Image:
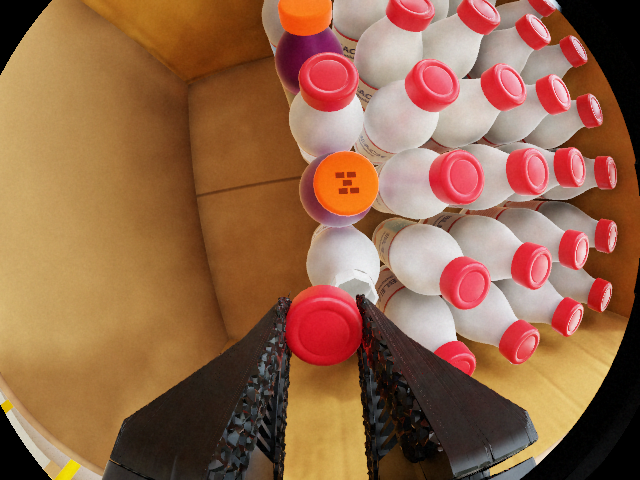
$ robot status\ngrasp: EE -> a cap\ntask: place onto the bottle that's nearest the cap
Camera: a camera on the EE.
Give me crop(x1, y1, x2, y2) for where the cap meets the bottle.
crop(220, 250, 380, 410)
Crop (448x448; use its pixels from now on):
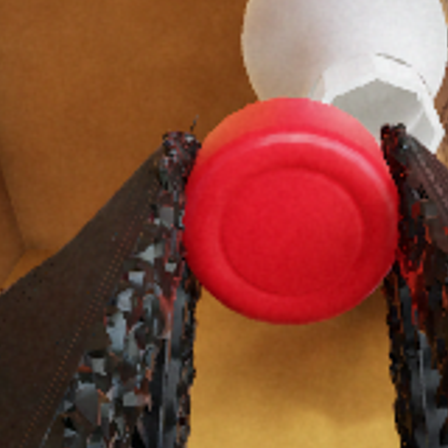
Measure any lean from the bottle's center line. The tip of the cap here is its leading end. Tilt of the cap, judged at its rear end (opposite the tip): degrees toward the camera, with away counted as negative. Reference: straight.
5.6°
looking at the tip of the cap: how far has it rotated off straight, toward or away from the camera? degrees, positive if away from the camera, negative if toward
+5.6°
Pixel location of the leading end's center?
[289, 195]
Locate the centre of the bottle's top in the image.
[376, 136]
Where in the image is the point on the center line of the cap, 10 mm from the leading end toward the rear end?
[290, 222]
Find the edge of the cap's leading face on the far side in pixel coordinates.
[307, 281]
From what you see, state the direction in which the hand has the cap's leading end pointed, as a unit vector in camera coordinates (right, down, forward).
[0.00, -0.06, 1.00]
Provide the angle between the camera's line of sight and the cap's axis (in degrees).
21.8 degrees
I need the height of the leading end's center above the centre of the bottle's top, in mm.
21.1 mm
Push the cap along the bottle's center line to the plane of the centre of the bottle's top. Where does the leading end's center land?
[288, 138]
